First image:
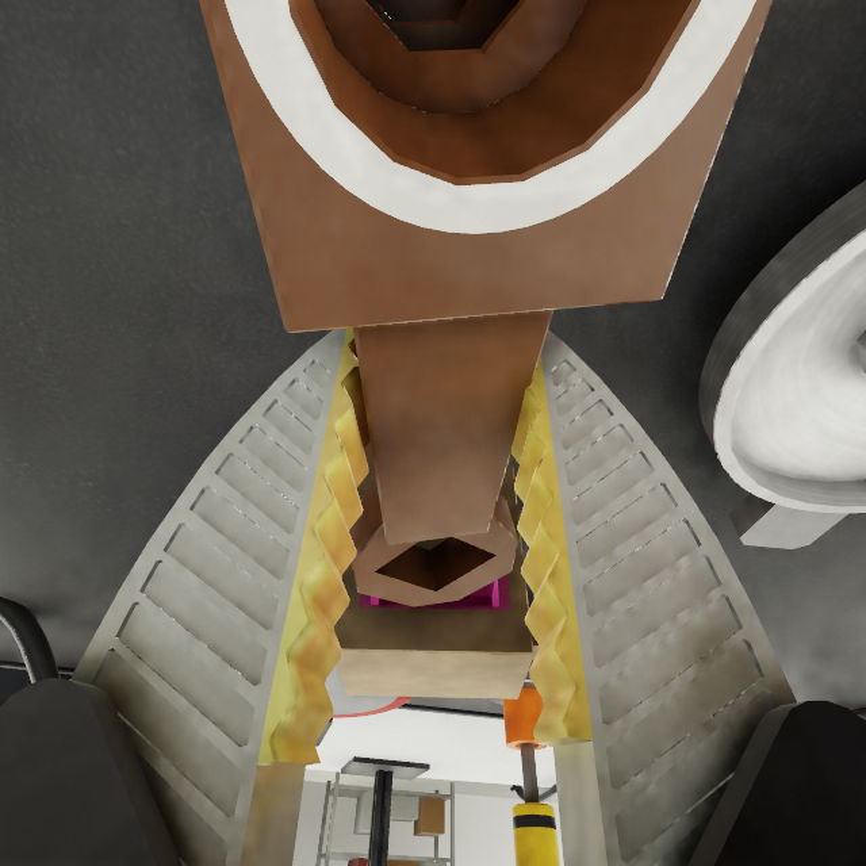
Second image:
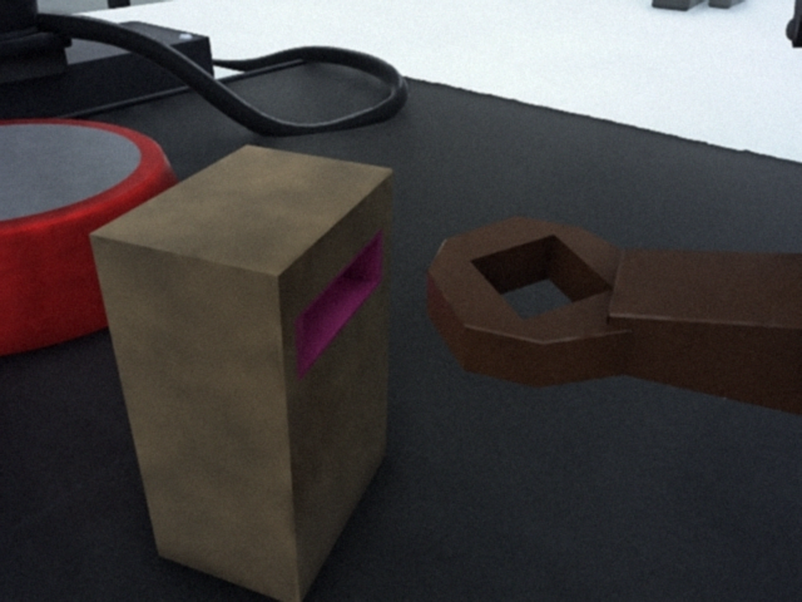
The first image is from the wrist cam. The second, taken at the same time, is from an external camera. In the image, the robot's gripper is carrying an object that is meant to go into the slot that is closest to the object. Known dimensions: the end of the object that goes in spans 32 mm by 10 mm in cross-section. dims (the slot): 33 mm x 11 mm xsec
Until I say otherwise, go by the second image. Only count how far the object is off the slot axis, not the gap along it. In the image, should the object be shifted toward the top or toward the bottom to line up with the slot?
Toward the bottom

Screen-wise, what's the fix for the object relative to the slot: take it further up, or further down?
Take it further down on the screen.

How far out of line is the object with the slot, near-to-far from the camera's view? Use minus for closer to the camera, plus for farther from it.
-4.2 mm

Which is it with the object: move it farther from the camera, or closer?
Move it farther from the camera, 4.2 mm.
